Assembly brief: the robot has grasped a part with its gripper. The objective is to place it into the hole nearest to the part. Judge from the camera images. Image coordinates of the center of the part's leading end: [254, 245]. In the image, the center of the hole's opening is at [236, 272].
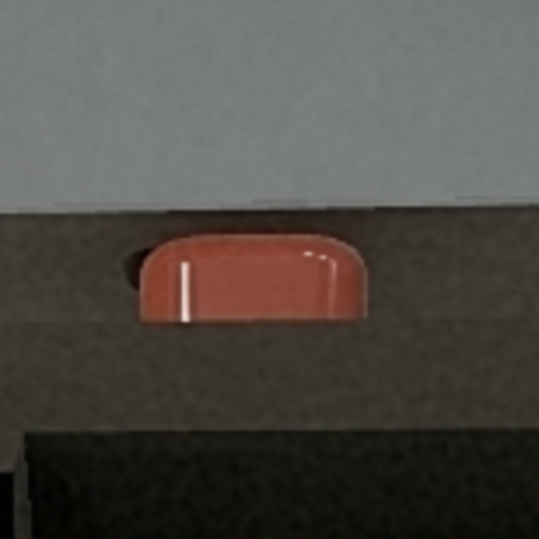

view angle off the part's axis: 68°
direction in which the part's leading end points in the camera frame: [-0.01, -0.96, 0.26]
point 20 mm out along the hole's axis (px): [236, 471]
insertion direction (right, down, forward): [-0.01, -0.97, 0.26]
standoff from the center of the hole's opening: 1.8 mm
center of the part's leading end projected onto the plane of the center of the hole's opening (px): [254, 227]
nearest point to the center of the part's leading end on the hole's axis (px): [236, 289]
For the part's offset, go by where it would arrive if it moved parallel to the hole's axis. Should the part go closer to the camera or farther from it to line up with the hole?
Farther
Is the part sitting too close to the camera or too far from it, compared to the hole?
Too close
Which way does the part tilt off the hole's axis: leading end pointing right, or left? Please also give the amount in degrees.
0°
